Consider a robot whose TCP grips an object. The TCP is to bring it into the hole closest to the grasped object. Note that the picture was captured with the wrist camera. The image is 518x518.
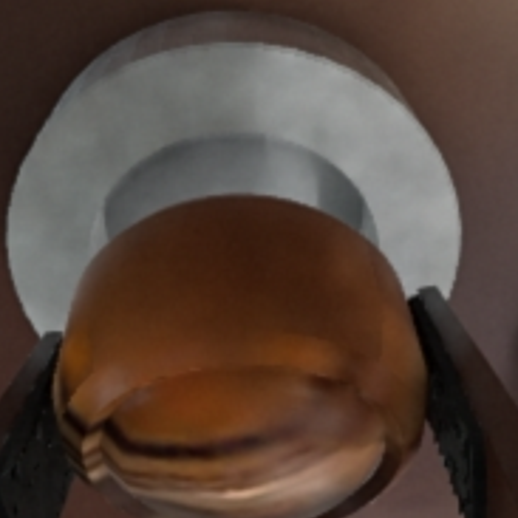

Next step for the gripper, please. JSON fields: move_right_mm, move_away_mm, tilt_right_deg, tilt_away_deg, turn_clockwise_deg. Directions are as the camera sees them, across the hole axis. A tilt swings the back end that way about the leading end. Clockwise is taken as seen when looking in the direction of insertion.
{"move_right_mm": -0.7, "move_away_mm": 7.7, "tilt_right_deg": 0, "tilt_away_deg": -9, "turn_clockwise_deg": 0}
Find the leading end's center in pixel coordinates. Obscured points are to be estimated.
(239,314)
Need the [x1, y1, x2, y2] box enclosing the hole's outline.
[88, 132, 379, 376]
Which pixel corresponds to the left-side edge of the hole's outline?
(89,267)
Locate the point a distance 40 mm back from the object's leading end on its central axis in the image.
(243,472)
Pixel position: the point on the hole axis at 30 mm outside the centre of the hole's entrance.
(236,339)
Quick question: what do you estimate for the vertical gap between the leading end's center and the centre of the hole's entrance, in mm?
31.7 mm
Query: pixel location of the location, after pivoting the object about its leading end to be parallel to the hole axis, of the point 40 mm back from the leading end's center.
(244,451)
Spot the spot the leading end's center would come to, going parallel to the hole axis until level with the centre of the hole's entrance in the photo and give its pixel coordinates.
(236,239)
